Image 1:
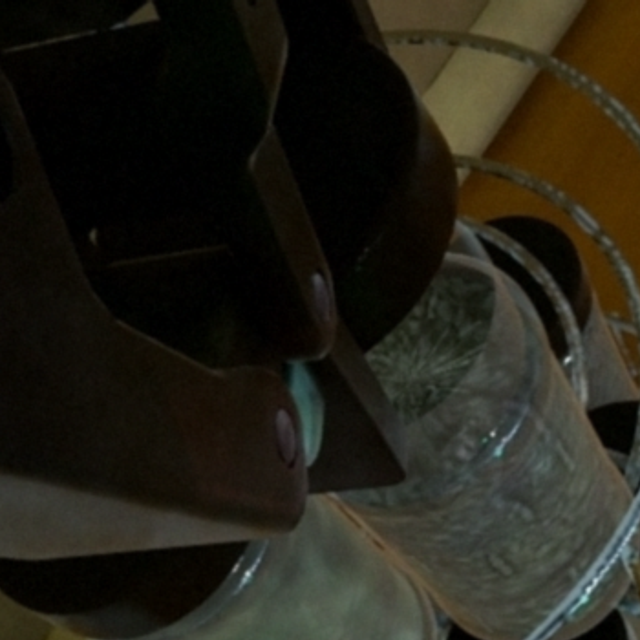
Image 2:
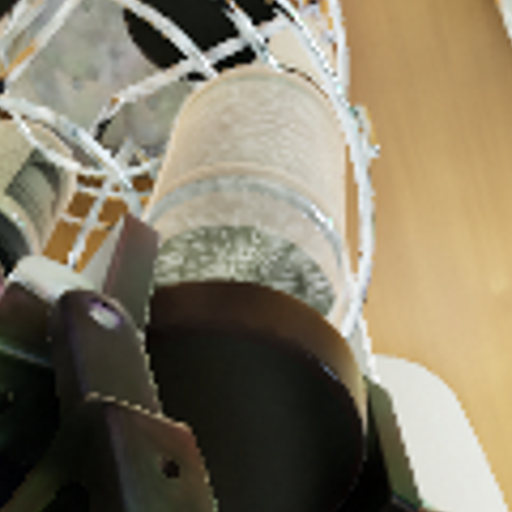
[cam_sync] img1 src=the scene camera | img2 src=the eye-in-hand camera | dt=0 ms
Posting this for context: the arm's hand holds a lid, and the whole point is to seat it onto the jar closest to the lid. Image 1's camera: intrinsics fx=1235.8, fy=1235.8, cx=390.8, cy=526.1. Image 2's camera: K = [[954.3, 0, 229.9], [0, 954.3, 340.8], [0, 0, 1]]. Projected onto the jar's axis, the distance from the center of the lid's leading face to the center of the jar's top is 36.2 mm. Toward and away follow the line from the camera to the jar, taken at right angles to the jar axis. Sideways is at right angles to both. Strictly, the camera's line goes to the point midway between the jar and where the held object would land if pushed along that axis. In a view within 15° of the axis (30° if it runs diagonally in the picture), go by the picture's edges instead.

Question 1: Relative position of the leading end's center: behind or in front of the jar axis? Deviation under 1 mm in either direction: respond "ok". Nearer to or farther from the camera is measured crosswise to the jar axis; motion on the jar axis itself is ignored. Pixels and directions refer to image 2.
ok
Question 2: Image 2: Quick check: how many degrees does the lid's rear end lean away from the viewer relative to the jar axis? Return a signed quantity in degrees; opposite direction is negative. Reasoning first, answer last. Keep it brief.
Leading end at (224, 396)
10 mm back along its center line: (218, 436)
If it were straight, that would be at (219, 434)
The difference has a component of 2.3 px away from the viewer
At about 5.16 px/mm, that's 2.3 / 5.16 = 0.4 mm
Its rear end leans asin(0.4 / 10) = 2° that way, so its leading end points toward the viewer
=> 2
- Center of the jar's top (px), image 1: (400, 370)
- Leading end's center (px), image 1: (296, 237)
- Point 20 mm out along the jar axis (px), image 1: (347, 299)
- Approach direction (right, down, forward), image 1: [0.38, 0.38, 0.84]
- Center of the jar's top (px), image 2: (236, 285)
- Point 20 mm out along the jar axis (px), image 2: (227, 340)
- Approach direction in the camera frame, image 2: [0.08, -0.53, 0.84]
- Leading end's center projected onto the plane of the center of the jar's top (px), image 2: (241, 287)
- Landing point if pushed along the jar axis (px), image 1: (402, 375)
